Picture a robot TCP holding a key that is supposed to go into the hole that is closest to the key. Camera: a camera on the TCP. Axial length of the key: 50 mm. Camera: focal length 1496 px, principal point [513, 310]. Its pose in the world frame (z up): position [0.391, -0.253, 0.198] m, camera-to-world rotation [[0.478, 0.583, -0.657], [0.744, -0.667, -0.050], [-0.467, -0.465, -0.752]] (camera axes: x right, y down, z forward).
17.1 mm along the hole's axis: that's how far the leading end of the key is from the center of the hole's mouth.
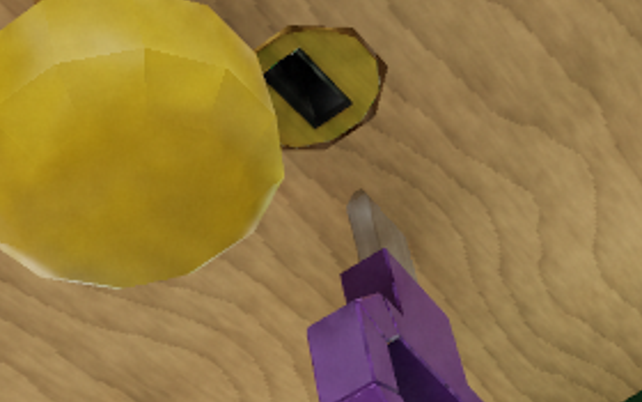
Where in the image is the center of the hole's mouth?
[306, 90]
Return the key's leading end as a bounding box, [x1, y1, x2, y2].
[345, 182, 399, 235]
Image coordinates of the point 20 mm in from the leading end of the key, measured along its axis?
[402, 324]
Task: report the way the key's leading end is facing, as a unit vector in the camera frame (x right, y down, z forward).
[-0.23, -0.68, 0.70]
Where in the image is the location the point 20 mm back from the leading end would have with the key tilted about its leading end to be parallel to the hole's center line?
[418, 333]
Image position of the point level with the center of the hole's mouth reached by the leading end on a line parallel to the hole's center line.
[338, 116]
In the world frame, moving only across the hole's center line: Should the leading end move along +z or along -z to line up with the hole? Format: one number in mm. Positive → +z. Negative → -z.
6.3
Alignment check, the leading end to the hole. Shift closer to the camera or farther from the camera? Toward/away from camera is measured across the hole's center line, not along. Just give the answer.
closer
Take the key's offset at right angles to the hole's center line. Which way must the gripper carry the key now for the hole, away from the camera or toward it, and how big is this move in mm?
Toward the camera, 5.8 mm.
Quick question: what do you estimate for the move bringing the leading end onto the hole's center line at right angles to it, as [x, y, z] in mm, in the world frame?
[0.0, -0.6, 6.3]
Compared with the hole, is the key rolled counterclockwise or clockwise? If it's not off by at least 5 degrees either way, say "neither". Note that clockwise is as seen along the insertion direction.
neither
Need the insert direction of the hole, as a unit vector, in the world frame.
[-0.98, 0.22, 0.02]
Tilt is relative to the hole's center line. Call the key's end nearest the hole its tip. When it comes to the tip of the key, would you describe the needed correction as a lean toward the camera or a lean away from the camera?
Toward
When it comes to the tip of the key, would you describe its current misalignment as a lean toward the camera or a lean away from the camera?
Away
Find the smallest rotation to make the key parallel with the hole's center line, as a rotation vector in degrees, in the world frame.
[2, 7, 2]
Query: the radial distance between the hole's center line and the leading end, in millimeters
6.3
